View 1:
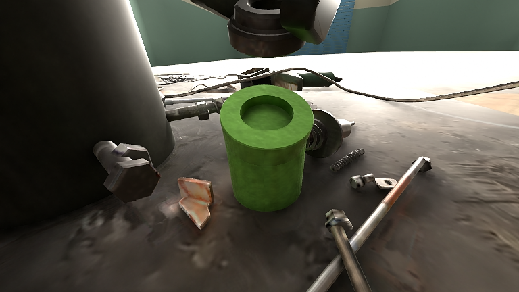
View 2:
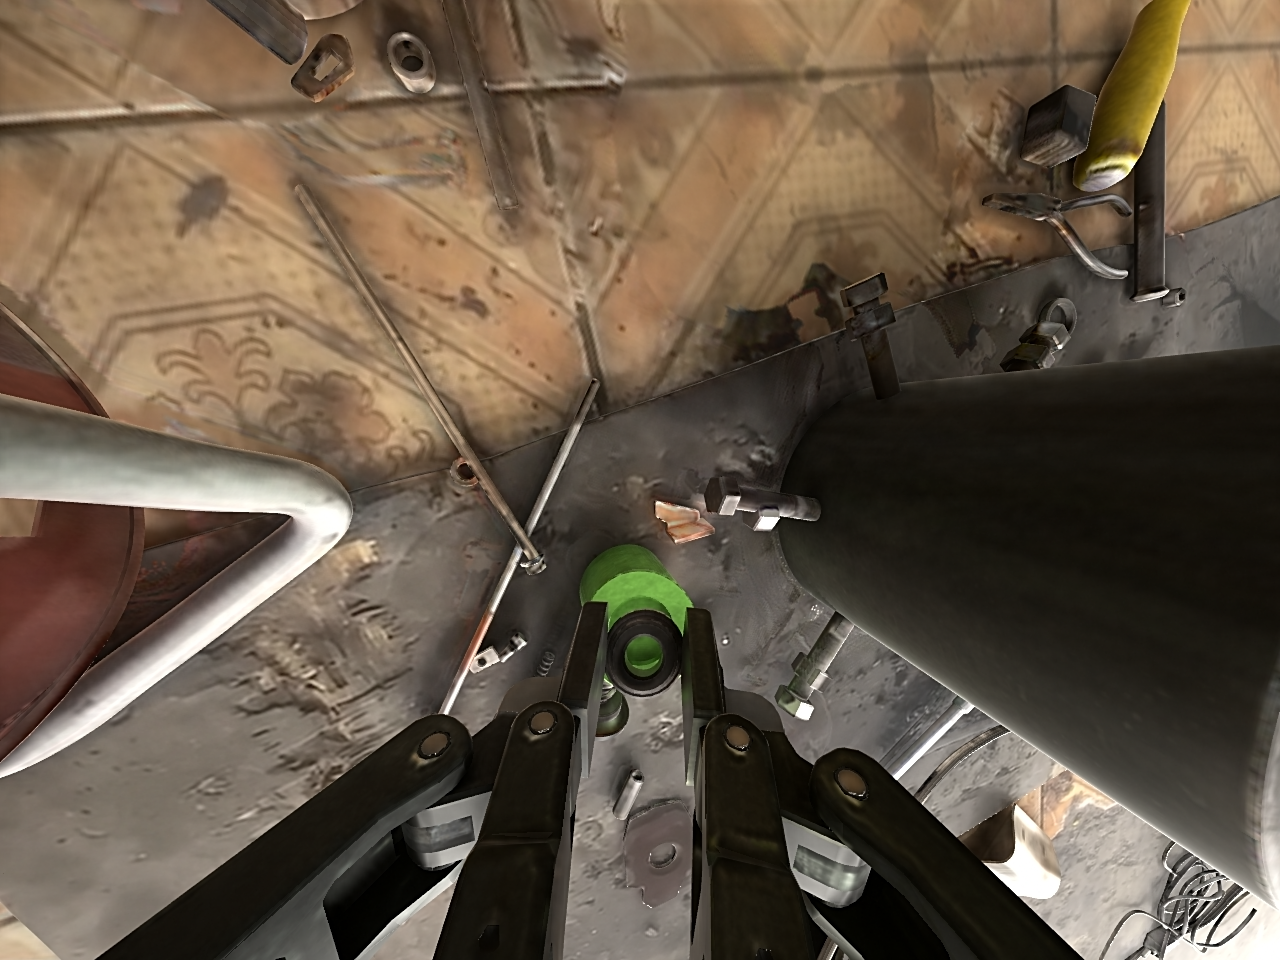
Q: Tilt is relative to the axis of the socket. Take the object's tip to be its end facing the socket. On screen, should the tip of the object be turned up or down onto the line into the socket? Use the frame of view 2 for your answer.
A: up

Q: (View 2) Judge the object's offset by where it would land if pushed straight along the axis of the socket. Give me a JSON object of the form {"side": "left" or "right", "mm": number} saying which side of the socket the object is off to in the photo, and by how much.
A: {"side": "right", "mm": 2}

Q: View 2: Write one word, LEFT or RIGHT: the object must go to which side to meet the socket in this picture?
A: LEFT

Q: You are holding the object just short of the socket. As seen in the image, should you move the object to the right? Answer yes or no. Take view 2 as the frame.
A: No
